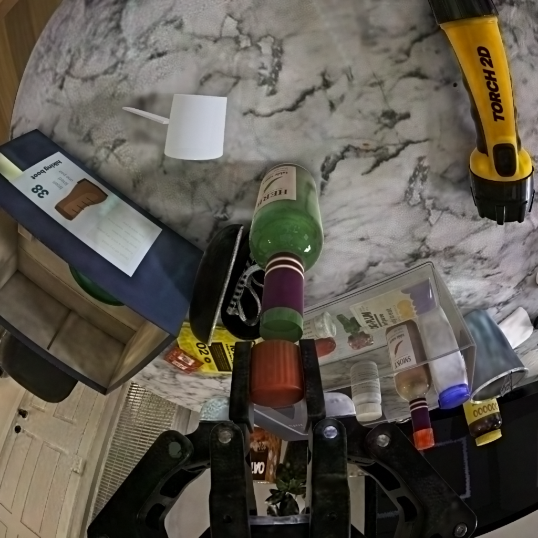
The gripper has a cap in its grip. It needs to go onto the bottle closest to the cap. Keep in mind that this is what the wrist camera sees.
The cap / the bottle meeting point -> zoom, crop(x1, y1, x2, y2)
crop(210, 300, 350, 440)
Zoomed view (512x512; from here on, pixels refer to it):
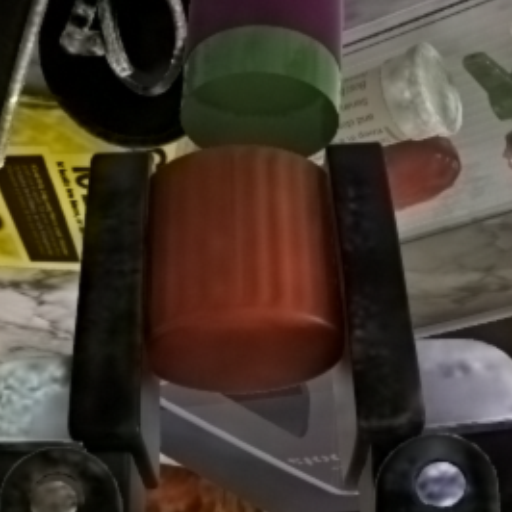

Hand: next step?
Tilt the cap's back end 5.3 degrees left, pivoting on its leading end. Shift the cap 2 mm right and 2 mm toward the camera. Then slide it straight on.
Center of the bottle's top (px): (259, 122)
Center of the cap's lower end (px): (237, 198)
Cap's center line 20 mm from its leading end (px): (242, 345)
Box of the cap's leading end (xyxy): [140, 143, 334, 245]
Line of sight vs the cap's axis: 57.8 degrees
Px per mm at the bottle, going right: 7.8
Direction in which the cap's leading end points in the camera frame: [-0.01, -0.65, 0.76]
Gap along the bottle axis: 11 mm
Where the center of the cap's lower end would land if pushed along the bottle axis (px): (243, 128)
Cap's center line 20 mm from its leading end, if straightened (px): (225, 345)
